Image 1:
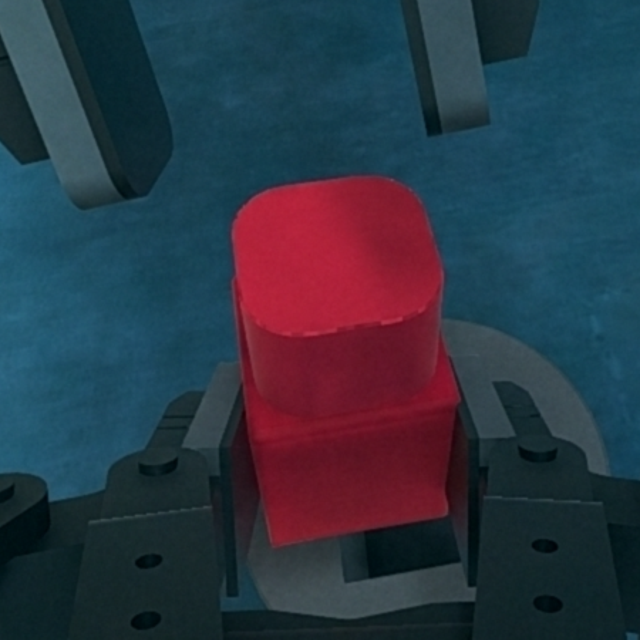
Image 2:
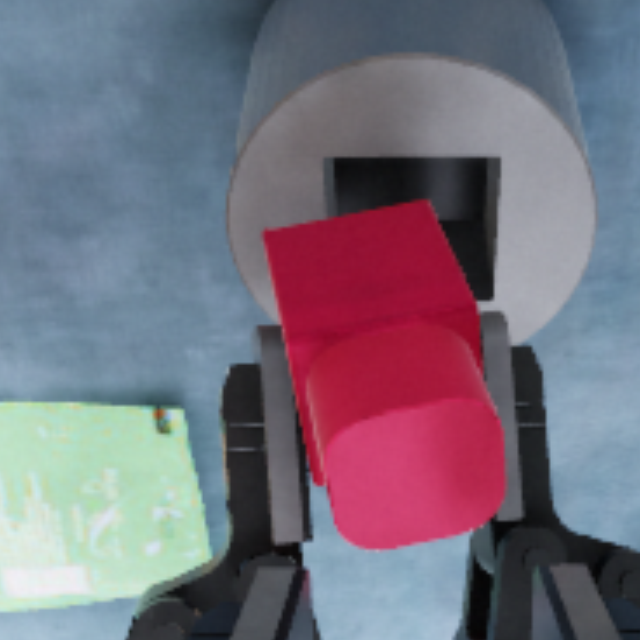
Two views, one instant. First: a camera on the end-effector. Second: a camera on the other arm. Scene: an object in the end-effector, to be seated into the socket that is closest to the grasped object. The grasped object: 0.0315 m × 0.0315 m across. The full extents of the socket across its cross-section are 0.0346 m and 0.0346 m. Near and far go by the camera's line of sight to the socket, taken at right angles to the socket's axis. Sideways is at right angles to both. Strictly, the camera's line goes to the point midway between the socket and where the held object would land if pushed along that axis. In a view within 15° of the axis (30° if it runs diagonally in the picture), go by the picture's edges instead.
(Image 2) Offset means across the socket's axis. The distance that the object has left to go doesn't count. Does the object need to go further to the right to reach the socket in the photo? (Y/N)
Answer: Y

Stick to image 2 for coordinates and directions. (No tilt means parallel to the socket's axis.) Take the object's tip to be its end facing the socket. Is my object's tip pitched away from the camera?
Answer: Yes.

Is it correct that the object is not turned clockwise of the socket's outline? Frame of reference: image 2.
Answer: Yes

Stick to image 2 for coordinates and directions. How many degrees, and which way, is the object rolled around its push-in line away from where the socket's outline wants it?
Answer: 4° counterclockwise.

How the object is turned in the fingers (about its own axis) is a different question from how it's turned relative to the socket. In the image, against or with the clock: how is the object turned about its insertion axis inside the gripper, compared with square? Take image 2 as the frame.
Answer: against the clock

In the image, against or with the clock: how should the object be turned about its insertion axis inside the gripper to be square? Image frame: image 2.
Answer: with the clock

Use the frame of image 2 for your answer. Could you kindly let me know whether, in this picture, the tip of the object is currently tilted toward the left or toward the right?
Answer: The tip is tilted toward the left.

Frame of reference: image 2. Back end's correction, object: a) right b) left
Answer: b
